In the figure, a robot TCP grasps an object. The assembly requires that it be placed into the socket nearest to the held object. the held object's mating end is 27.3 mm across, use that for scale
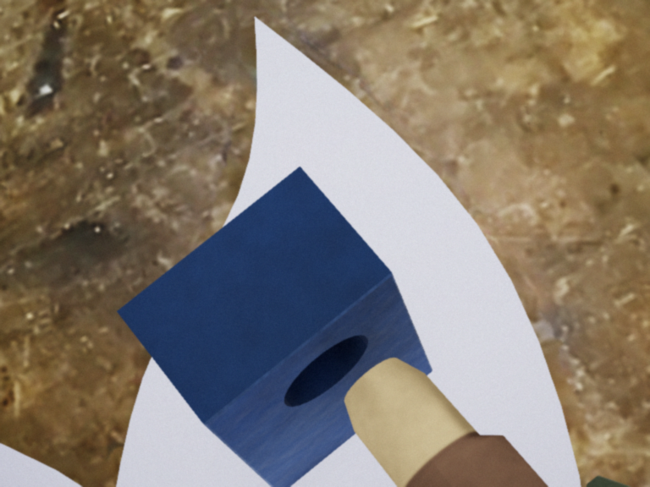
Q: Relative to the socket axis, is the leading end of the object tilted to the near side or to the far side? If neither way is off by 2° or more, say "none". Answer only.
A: none
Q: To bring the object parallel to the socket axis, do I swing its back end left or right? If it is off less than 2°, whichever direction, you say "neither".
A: neither
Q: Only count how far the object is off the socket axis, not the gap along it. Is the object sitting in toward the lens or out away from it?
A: in
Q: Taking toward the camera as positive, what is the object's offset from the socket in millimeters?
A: 5.1 mm
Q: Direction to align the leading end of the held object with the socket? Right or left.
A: left
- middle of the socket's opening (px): (326, 371)
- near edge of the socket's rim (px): (315, 358)
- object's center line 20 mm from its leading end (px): (416, 434)
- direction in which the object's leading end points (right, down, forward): [-0.61, -0.71, 0.35]
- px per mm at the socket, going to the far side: 1.1
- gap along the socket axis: 10.5 mm
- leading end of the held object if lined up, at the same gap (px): (350, 400)
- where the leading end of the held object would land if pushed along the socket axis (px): (344, 348)
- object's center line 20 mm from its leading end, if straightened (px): (416, 434)
